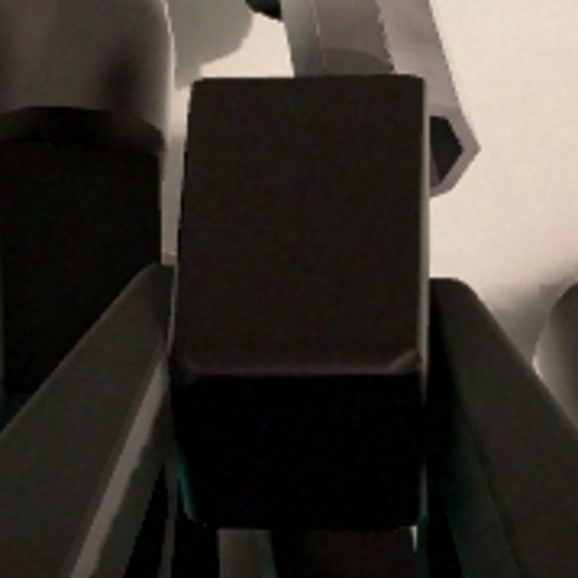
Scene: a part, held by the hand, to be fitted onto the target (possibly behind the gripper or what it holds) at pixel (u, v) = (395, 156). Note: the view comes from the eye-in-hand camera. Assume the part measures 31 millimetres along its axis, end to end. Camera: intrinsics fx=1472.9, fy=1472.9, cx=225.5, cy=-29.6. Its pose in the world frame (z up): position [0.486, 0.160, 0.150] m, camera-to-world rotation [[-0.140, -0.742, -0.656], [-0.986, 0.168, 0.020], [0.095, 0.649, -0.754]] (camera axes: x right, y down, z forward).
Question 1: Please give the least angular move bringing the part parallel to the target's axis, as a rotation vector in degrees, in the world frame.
[8, -14, 0]

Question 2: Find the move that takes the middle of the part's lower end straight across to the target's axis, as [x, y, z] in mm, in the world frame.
[-4.3, -7.6, 0.0]

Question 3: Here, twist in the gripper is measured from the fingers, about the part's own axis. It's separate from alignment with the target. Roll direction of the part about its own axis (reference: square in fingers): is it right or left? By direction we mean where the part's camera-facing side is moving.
left

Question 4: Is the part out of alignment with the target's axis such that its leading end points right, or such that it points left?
right

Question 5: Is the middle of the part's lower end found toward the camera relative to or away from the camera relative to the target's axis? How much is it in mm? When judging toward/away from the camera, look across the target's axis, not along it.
toward, 4.7 mm

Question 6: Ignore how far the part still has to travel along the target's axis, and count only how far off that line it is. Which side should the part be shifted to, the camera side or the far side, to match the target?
The far side, 4.7 mm.

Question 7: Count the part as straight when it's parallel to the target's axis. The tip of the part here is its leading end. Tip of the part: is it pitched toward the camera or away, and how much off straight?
Away, 14°

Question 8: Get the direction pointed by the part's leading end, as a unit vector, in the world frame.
[-0.24, -0.14, -0.96]

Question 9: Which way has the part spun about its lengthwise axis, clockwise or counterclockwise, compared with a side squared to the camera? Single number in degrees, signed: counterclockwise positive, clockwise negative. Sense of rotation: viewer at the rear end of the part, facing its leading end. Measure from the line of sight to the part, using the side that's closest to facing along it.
5

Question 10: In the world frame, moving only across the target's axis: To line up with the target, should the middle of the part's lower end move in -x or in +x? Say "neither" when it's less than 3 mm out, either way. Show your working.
Move right ≈ 7.3 mm, along [0.06, -1.00, 0.00]
Move away from the camera ≈ 4.7 mm, along [-1.00, -0.06, 0.00]
x: 7.3 × 0.06 + 4.7 × -1.0 = -4.3 mm
=> -x

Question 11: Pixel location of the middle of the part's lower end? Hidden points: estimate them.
x=312, y=174

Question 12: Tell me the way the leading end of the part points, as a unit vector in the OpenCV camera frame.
[0.08, -0.47, 0.88]

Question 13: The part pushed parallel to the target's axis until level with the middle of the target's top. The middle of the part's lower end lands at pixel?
x=305, y=138

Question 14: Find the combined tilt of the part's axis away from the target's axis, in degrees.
16°
